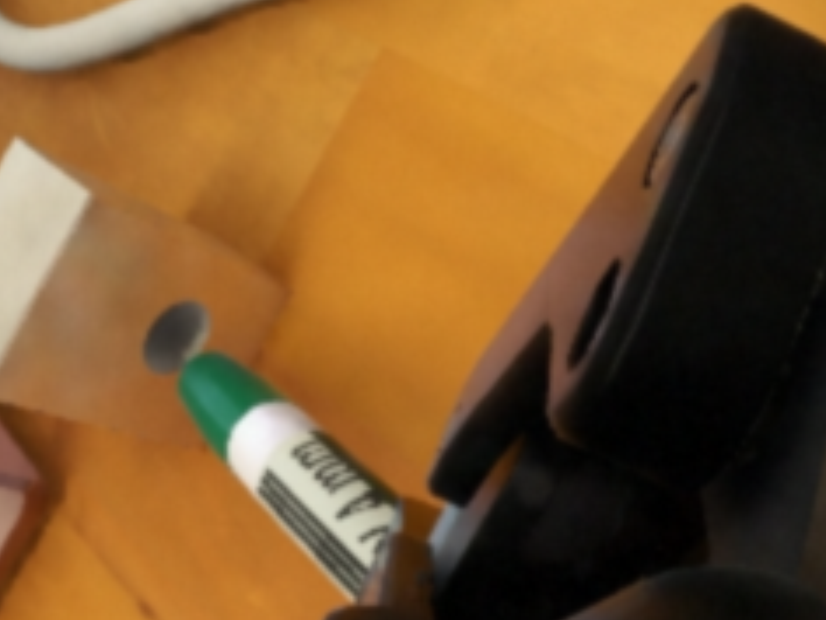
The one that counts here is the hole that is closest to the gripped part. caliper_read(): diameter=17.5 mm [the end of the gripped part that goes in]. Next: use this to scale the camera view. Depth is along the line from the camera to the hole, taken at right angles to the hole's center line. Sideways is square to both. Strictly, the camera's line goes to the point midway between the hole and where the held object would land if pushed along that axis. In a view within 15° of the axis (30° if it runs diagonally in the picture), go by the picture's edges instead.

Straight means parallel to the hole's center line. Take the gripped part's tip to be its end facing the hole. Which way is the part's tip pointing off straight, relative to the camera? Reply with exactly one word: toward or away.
away

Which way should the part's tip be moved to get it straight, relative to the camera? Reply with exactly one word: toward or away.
toward
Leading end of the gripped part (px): [205, 378]
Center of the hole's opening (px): [177, 338]
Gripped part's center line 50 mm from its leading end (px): [306, 485]
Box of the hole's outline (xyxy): [142, 300, 210, 374]
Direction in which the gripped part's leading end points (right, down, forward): [-0.47, -0.33, 0.82]
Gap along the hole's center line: 12.0 mm
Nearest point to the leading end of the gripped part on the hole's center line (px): [210, 364]
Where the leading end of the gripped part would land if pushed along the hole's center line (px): [172, 351]
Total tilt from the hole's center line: 22°
